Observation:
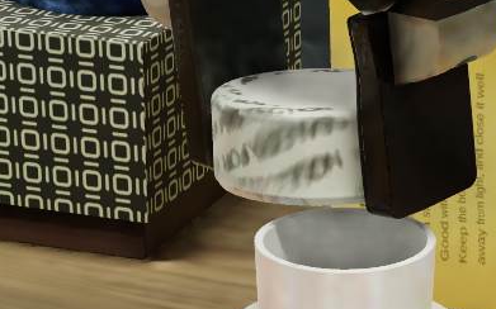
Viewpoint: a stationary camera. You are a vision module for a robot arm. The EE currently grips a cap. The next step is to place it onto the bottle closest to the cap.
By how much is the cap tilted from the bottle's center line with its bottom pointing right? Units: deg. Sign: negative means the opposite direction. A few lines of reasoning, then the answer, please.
Bottom at (322, 180)
10 mm back along its center line: (321, 126)
If it were straight, that would be at (321, 128)
The difference has a component of 0.3 px left
At about 5.6 px/mm, that's 0.3 / 5.6 = 0.1 mm
Its top leans asin(0.1 / 10) = 1° that way, so its bottom points right
Final answer: 1
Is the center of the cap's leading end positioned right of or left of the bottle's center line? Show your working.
Bottom at (322, 180), bottle at (345, 238)
Gap along the axis ≈ 2.8 mm
Pushed straight on, it lands at (322, 195)
Its miss has a component of 22.8 px left
Scale that way ≈ 5.69 px/mm
Offset = 22.8 / 5.69 = 4.0 mm
Final answer: left
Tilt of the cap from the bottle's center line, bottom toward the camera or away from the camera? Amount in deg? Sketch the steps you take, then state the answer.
Bottom at (322, 180)
10 mm back along its center line: (321, 126)
If it were straight, that would be at (321, 128)
The difference has a component of 1.6 px away from the camera
At about 1.78 px/mm, that's 1.6 / 1.78 = 0.9 mm
Its top leans asin(0.9 / 10) = 5° that way, so its bottom points toward the camera
Final answer: toward, 5 degrees
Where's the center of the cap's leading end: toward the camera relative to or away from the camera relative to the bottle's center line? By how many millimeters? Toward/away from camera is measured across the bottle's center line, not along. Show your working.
Bottom at (322, 180), bottle at (345, 238)
Gap along the axis ≈ 2.8 mm
Pushed straight on, it lands at (322, 195)
Its miss has a component of 43.2 px away from the camera
Scale that way ≈ 2.0 px/mm
Offset = 43.2 / 2.0 = 21.6 mm
Final answer: away, 21.6 mm
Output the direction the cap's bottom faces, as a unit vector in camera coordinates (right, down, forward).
[0.01, 0.98, 0.21]
